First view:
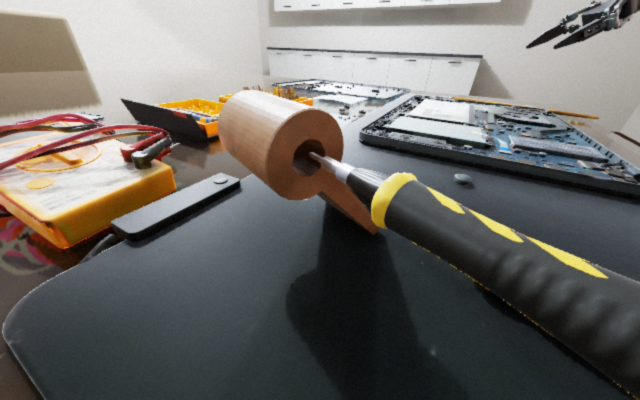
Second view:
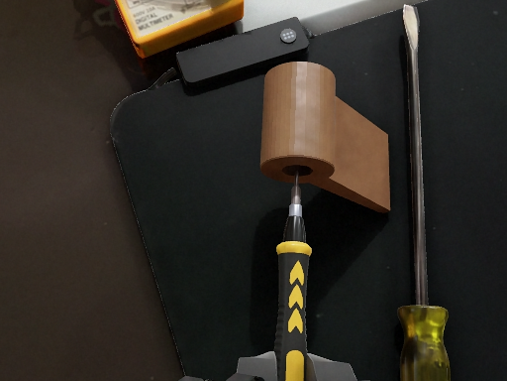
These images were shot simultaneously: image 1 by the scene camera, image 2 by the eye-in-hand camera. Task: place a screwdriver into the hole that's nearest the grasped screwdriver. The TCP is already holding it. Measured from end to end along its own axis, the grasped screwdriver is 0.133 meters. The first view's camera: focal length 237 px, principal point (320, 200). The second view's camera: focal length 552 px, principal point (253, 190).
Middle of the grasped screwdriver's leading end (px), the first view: (309, 153)
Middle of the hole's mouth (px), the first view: (309, 158)
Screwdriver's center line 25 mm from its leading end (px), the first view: (362, 182)
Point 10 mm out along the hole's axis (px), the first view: (327, 168)
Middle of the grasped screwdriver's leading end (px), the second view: (296, 169)
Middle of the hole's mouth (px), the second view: (297, 170)
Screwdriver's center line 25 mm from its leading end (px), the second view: (294, 224)
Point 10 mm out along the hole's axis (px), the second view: (296, 192)
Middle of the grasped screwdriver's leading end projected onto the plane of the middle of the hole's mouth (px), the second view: (296, 168)
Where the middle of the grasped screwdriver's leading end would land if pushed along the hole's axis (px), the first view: (308, 152)

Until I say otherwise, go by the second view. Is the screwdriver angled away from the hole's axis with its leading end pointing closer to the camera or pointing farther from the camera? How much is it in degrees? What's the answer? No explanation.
1° closer

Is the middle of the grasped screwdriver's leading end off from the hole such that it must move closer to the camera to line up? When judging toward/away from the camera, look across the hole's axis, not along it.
No

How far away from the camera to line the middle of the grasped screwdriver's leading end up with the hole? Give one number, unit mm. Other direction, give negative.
+2.2

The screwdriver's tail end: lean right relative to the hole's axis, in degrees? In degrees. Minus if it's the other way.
0
